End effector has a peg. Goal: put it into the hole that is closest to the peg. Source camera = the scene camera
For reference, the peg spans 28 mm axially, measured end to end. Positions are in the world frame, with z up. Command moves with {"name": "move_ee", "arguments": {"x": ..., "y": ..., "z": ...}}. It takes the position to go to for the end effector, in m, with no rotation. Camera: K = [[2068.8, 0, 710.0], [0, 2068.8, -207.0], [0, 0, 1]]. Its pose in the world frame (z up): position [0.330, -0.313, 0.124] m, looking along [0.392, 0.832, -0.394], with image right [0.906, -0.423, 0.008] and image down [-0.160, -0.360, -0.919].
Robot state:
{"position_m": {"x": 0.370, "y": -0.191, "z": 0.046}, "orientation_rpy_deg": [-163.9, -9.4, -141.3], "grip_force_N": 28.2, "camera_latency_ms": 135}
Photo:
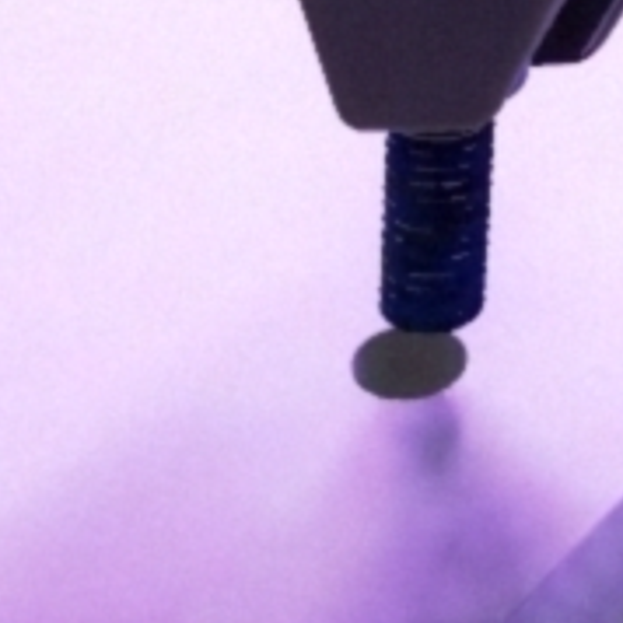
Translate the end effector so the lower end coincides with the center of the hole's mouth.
{"name": "move_ee", "arguments": {"x": 0.369, "y": -0.188, "z": 0.039}}
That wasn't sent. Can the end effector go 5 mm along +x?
{"name": "move_ee", "arguments": {"x": 0.375, "y": -0.191, "z": 0.046}}
